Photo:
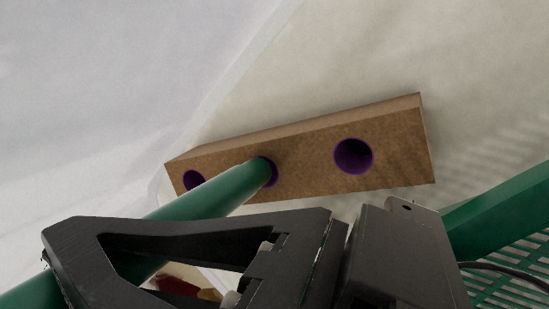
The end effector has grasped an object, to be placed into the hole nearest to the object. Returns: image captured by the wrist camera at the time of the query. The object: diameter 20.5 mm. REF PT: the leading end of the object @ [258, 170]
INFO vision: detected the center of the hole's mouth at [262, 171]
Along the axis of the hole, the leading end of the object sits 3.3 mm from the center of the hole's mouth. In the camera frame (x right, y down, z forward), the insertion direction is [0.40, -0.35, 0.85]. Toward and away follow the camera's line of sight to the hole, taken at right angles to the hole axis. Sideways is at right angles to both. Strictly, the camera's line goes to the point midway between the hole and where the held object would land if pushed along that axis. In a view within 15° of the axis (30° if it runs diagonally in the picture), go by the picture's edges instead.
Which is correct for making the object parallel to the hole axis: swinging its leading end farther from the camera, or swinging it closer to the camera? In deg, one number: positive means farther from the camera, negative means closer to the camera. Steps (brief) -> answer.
If it were straight, the object would be seen about 36° from end-on
It's seen about 32° from end-on
Its tail end leans 36 - 32 = 4° closer to the camera, so its leading end points farther from the camera
Answer: -4
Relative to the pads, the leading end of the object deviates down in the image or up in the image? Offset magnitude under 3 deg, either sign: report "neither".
neither
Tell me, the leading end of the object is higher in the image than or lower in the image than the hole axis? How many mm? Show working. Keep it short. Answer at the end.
Leading end at [258, 170], hole at [262, 171]
Gap along the axis ≈ 3.3 mm
Pushed straight in, it lands at [261, 169]
Its miss has a component of 3.3 px up in the image
Scale that way ≈ 1.54 px/mm
Offset = 3.3 / 1.54 = 2.1 mm
Answer: higher, 2.1 mm
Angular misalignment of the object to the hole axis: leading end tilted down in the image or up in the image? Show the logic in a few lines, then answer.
Leading end at [258, 170]
50 mm back along its center line: [214, 200]
If it were straight, that would be at [215, 209]
The difference has a component of 7.1 px up in the image
At about 1.98 px/mm, that's 7.1 / 1.98 = 3.6 mm
Its tail end leans asin(3.6 / 50) = 4° that way, so its leading end points down in the image
Answer: down
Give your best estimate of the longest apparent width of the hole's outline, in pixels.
33 px
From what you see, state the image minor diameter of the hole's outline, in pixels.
26 px
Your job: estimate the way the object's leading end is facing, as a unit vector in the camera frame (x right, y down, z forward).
[0.40, -0.25, 0.88]
